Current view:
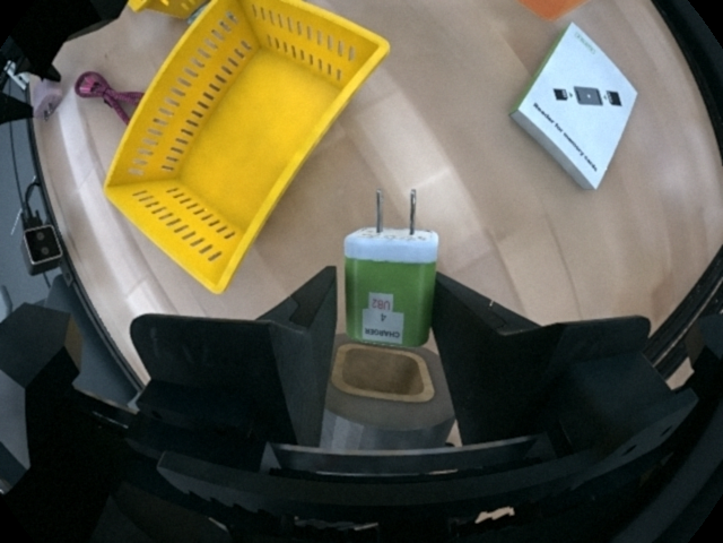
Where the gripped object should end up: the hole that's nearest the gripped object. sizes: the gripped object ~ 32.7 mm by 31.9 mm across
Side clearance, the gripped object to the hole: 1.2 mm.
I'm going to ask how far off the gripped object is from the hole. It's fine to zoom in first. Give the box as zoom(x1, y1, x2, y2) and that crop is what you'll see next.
zoom(200, 70, 540, 410)
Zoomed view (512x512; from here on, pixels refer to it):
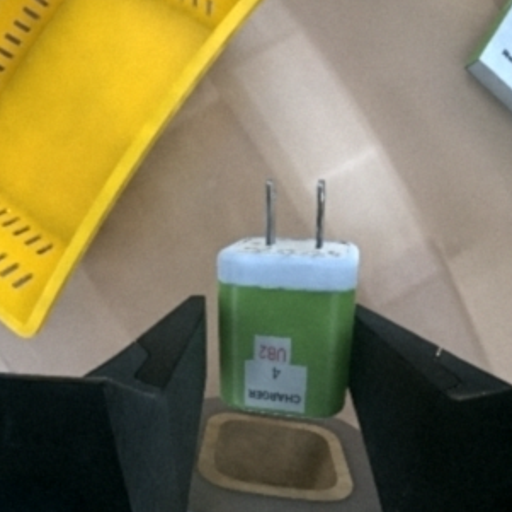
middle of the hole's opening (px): (275, 452)
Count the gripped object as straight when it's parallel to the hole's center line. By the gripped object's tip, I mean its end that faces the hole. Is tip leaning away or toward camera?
away
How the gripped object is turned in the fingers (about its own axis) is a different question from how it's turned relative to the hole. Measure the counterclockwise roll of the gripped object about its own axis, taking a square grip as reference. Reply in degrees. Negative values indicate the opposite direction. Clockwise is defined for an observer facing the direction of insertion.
-14
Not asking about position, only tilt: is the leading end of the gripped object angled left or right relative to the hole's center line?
right
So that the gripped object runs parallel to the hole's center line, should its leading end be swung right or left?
left
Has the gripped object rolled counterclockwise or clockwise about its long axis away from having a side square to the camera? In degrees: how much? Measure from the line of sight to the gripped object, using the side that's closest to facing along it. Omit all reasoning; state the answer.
clockwise, 9 degrees
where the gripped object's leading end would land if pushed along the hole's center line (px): (273, 452)
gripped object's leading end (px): (287, 389)
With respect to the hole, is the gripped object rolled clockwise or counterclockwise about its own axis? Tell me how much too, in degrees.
clockwise, 13 degrees
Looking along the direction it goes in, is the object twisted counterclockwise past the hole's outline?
No.
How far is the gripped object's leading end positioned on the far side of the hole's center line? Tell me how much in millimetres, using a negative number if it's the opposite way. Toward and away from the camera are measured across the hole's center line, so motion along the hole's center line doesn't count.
-0.4
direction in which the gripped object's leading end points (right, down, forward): [0.00, 0.96, 0.28]
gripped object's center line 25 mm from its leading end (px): (291, 302)
